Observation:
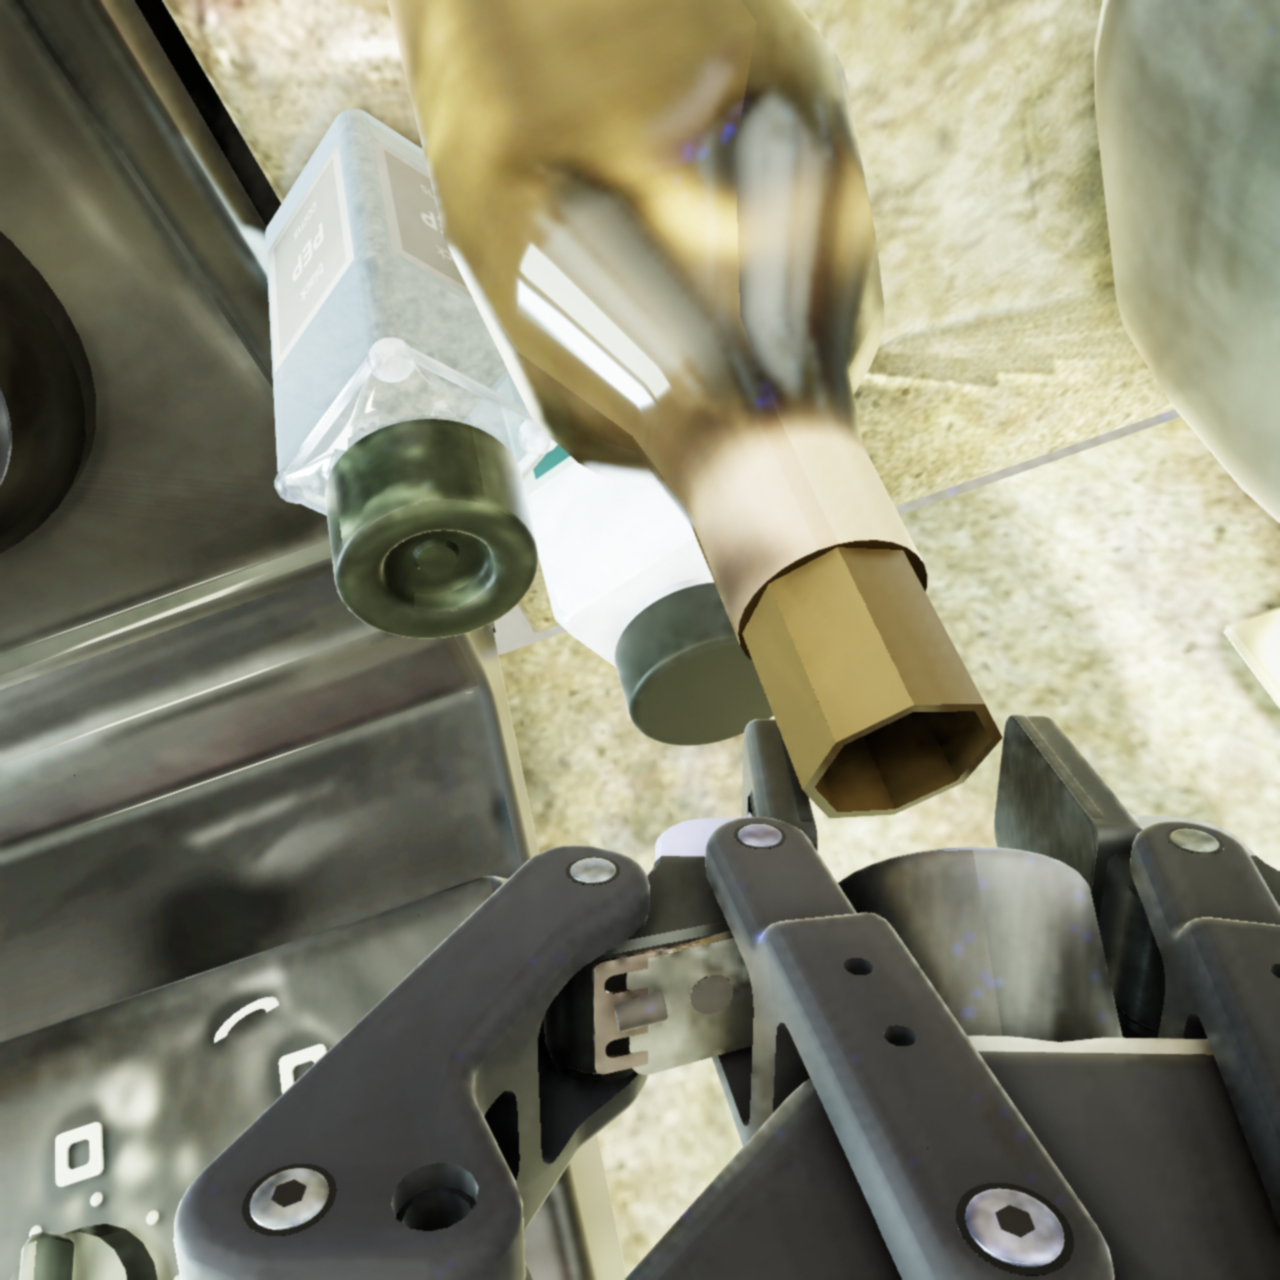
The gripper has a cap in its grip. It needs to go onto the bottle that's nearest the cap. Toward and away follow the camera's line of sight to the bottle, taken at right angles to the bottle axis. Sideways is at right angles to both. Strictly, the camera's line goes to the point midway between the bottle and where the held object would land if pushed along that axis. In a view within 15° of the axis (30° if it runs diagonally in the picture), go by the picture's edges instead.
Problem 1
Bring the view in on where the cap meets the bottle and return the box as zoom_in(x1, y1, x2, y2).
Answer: zoom_in(710, 600, 1280, 1170)
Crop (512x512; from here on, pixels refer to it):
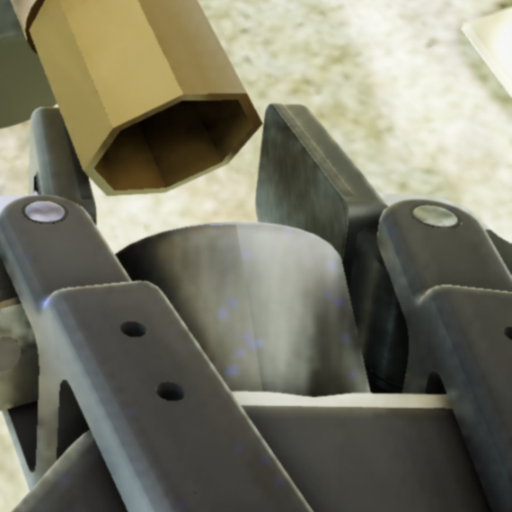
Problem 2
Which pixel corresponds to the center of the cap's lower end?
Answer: (217, 264)
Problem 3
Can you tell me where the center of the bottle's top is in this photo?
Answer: (173, 147)
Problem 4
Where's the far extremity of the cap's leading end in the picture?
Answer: (234, 302)
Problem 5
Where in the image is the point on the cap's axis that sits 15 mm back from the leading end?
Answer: (233, 379)
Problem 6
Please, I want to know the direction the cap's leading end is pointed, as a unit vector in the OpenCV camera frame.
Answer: [0.02, -0.83, 0.56]
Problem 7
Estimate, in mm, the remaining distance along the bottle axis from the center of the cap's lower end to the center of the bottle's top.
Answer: 14.7 mm
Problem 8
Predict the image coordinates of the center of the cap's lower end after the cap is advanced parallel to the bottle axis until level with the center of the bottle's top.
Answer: (175, 171)
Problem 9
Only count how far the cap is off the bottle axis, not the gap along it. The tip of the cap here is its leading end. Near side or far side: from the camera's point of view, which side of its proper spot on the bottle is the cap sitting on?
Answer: Far side
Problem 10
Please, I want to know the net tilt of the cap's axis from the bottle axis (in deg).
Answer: 15°
